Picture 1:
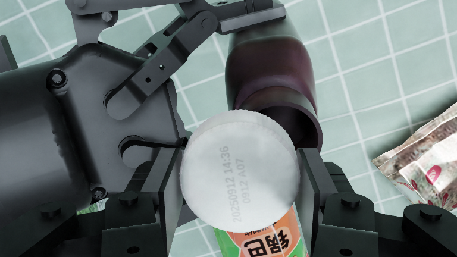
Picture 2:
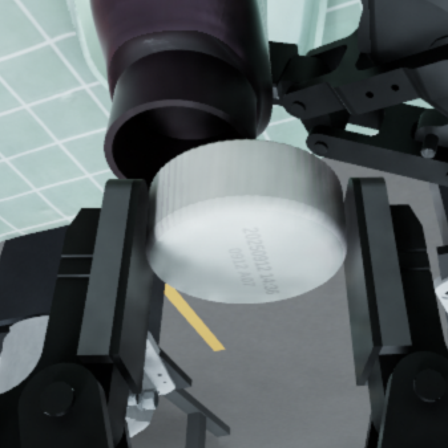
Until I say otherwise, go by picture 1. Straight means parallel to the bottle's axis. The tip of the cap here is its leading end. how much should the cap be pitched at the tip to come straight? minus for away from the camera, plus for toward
+5.6°
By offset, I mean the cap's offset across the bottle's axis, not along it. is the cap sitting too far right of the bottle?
no
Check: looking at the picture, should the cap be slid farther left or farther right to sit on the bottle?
Farther right
